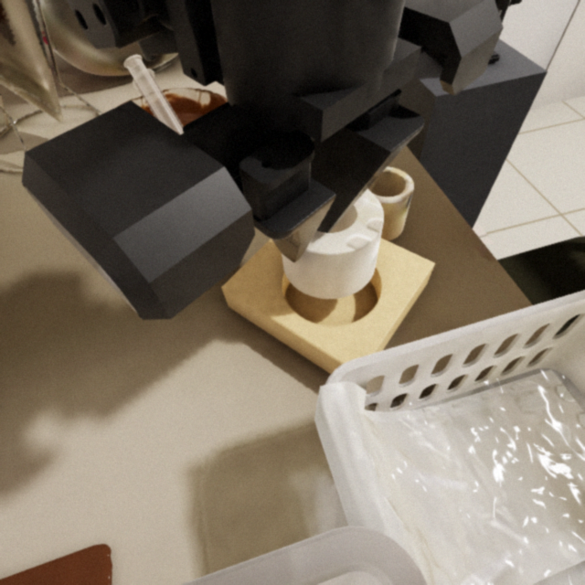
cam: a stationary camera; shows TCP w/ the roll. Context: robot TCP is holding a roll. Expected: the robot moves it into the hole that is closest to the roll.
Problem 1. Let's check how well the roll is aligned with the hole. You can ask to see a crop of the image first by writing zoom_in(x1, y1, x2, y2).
zoom_in(240, 190, 440, 390)
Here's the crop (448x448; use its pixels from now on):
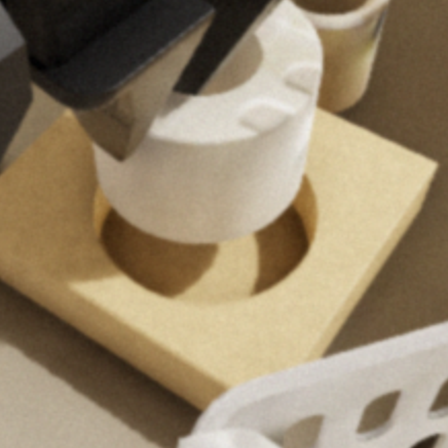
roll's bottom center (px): [198, 159]
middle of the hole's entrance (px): [204, 207]
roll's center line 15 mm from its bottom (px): [199, 124]
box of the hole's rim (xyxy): [93, 124, 317, 303]
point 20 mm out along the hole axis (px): [206, 163]
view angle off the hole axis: 36.1°
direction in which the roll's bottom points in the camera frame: [0.07, 0.57, 0.82]
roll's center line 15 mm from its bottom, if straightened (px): [200, 124]
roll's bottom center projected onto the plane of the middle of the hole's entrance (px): [198, 174]
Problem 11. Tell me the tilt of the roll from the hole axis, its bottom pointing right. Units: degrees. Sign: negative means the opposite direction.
+0.5
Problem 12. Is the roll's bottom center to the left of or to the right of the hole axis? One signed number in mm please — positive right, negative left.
-2.2
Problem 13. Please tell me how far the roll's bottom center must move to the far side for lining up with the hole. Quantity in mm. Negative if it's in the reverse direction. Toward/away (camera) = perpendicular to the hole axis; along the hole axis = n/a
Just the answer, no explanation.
-12.1
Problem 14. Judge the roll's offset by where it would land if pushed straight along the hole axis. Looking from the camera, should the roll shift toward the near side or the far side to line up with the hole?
Near side
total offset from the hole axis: 12.3 mm
